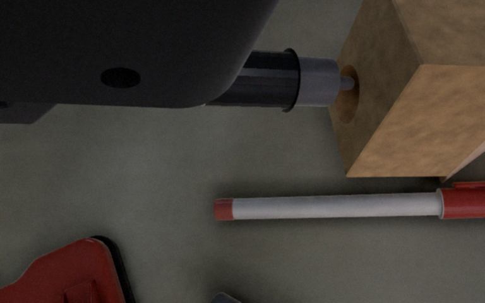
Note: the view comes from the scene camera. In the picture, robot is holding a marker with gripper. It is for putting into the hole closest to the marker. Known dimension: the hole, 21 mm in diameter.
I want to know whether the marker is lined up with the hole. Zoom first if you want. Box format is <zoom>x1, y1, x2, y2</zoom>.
<zoom>190, 0, 440, 250</zoom>
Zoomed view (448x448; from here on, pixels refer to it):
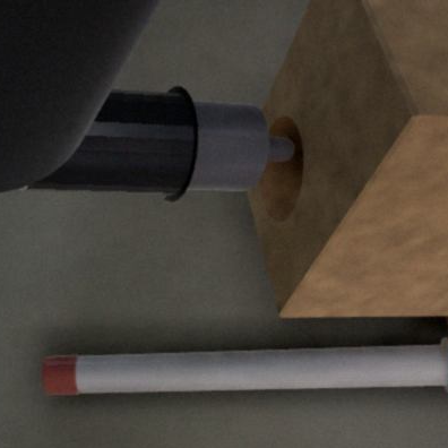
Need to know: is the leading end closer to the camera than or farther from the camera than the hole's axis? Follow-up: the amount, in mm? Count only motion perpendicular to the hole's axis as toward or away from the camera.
Closer, 10.8 mm
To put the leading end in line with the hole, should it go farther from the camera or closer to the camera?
Farther
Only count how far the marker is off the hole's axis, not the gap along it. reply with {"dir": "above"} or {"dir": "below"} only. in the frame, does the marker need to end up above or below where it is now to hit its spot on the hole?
{"dir": "below"}
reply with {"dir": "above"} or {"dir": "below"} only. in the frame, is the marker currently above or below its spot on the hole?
{"dir": "above"}
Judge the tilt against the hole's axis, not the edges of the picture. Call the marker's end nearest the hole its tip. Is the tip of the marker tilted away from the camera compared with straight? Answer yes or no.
yes
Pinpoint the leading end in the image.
(292,149)
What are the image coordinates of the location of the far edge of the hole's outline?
(260,168)
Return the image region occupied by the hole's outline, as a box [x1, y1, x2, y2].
[260, 115, 303, 222]
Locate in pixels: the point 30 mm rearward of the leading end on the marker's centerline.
(140,143)
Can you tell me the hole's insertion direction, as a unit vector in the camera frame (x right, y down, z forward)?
[0.99, 0.00, 0.17]
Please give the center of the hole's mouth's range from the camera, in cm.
15.9 cm
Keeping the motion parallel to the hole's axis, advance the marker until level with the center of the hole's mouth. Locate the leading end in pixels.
(305,150)
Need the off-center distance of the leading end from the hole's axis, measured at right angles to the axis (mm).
11.5 mm
